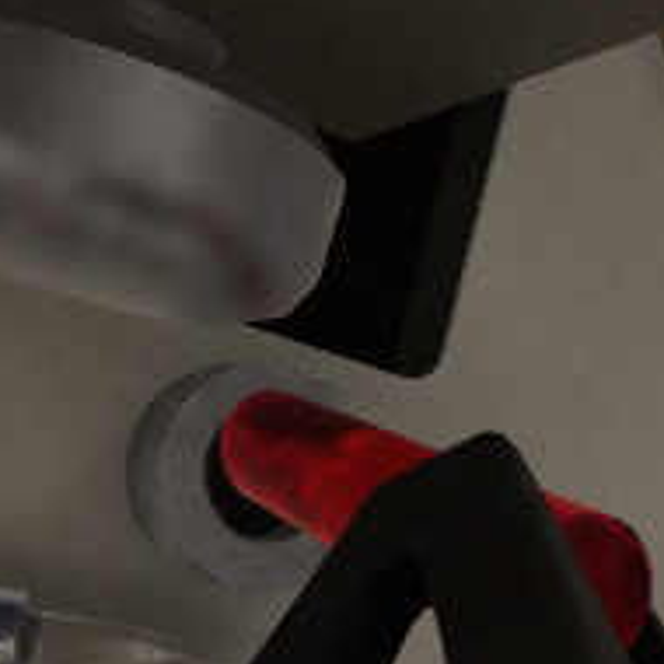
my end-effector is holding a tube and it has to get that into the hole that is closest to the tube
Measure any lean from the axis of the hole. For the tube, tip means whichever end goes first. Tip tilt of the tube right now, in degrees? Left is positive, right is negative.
+6°
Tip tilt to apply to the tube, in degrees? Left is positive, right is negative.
-6°
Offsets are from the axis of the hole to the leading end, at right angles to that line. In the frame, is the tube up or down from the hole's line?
It's up from the line in the frame.
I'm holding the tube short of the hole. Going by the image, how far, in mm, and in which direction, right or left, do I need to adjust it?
8.3 mm, right
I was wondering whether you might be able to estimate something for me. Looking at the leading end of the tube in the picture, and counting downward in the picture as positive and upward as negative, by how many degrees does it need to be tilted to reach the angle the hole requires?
+9°
